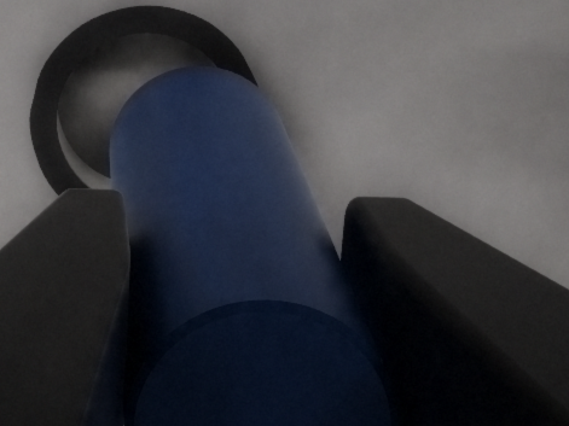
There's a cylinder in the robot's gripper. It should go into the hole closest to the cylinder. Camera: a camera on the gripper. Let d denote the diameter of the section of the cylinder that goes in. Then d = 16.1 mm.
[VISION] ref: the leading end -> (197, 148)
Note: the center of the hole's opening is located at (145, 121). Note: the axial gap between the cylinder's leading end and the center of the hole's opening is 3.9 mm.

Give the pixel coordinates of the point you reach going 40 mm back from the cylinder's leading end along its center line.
(248, 348)

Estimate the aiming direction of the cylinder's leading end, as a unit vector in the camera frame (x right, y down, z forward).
[0.01, -0.22, 0.98]

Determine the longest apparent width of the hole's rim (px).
179 px

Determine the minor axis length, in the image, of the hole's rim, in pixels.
173 px

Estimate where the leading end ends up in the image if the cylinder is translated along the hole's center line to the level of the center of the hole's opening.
(194, 138)

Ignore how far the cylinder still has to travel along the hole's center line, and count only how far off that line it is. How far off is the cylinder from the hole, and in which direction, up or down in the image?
1.6 mm down

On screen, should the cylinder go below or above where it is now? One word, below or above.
above

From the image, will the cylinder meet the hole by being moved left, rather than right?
Yes

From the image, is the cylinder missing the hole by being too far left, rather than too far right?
No

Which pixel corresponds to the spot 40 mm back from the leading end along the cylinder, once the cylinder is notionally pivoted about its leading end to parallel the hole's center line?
(245, 301)

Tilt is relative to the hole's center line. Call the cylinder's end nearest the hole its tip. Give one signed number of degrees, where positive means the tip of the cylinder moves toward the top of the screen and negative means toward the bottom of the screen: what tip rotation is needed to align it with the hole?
-4.7

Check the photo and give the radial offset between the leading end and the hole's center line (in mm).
4.8 mm
